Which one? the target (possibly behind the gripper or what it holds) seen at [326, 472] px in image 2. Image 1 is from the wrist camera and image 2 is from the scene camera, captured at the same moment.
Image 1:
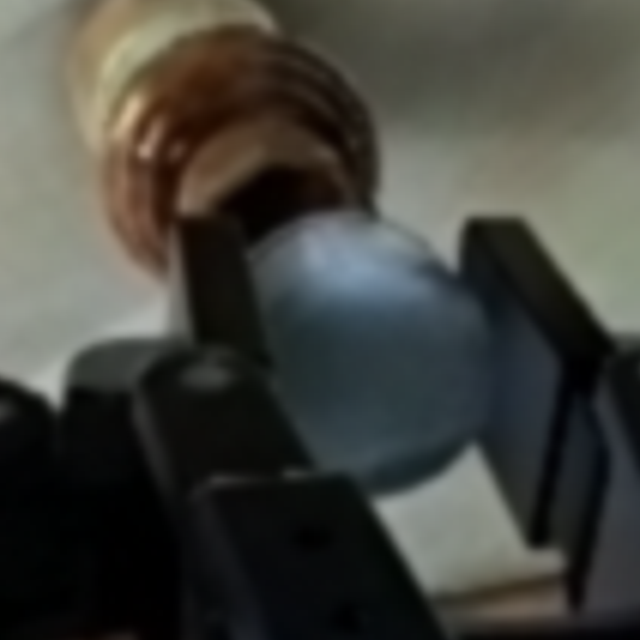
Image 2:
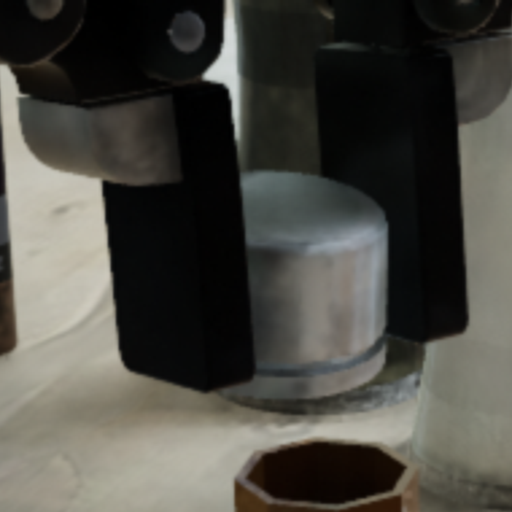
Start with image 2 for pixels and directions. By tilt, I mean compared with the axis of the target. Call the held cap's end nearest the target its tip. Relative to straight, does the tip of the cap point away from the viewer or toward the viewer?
away
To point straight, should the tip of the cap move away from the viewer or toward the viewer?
toward
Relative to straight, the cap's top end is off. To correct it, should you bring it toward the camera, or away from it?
away
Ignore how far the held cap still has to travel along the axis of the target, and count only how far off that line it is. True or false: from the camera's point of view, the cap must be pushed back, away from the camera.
False
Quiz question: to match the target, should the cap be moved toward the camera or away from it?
Toward it
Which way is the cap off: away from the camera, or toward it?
away
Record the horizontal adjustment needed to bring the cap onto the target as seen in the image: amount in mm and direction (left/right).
7 mm right
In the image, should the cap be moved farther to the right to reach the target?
Yes
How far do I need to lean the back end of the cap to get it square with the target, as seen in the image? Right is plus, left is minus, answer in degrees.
-5.0°
